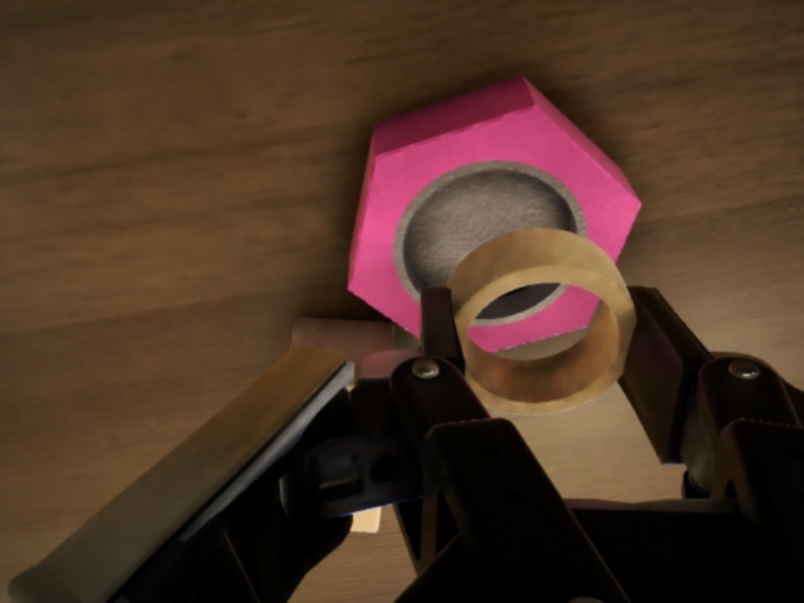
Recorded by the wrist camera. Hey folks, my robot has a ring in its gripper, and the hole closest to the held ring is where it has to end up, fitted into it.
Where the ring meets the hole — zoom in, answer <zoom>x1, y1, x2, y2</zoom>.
<zoom>330, 80, 700, 450</zoom>
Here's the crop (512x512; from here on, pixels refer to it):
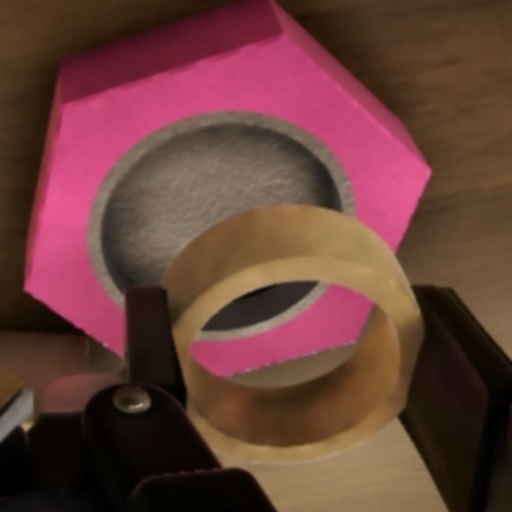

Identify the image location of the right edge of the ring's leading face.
[403, 281]

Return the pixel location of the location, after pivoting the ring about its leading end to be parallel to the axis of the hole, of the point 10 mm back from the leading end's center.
[288, 348]

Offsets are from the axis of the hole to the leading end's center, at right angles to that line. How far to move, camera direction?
4 mm toward the camera.

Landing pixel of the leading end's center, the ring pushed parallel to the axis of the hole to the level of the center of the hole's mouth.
[258, 242]

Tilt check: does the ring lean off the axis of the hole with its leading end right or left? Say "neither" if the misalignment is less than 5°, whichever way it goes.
neither

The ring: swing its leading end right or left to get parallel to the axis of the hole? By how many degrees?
left, 1°

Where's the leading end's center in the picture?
[277, 311]

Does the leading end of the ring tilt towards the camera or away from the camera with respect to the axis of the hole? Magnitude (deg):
0°

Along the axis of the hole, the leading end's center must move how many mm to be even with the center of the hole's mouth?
21 mm

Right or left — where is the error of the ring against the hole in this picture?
Right

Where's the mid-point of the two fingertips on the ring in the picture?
[279, 337]
